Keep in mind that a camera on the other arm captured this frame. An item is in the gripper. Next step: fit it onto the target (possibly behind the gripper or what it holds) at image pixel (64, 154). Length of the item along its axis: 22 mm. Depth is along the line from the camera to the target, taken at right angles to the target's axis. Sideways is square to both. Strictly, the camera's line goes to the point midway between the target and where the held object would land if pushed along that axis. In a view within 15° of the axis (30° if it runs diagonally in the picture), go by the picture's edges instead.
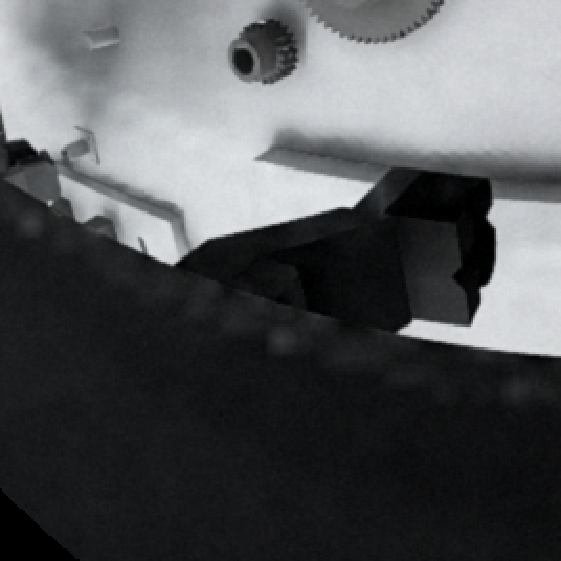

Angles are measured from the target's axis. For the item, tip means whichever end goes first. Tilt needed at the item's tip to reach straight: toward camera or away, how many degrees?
Away, 15.5°
